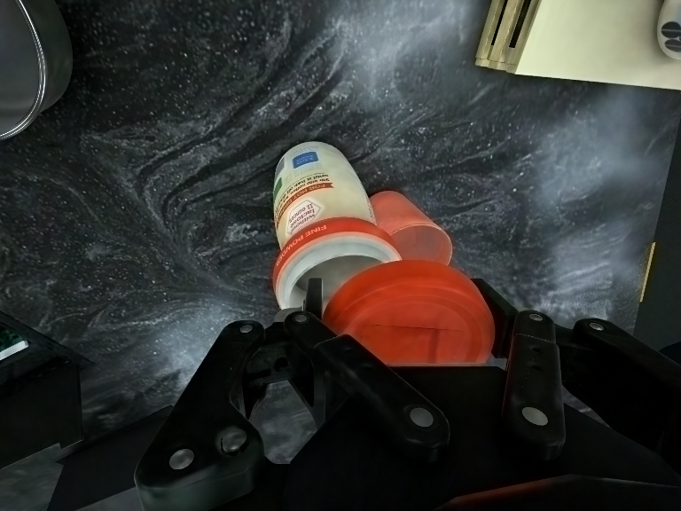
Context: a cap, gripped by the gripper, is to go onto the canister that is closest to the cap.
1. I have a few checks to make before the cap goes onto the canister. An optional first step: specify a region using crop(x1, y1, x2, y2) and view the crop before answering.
crop(200, 140, 560, 500)
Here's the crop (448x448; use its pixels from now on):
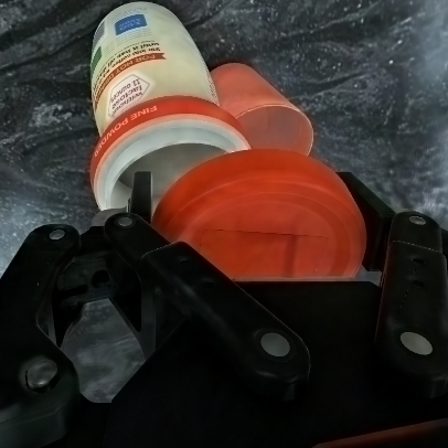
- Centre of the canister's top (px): (180, 200)
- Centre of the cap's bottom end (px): (251, 234)
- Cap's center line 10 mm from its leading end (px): (256, 254)
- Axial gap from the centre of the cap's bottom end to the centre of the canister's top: 30.6 mm
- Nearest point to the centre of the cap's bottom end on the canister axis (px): (196, 257)
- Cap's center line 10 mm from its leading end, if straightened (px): (260, 256)
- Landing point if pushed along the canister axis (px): (227, 179)

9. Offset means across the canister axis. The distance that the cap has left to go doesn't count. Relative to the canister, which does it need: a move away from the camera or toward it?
away

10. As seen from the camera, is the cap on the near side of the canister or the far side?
near

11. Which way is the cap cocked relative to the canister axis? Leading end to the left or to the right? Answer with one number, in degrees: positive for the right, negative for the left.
7

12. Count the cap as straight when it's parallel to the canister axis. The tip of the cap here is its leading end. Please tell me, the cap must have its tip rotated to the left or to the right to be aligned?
To the left.

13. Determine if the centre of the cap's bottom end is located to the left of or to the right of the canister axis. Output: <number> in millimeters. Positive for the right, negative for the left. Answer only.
21.8

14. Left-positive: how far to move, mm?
21.8 mm

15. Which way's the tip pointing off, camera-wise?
Away from the camera.

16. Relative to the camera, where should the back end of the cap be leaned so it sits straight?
Away from the camera
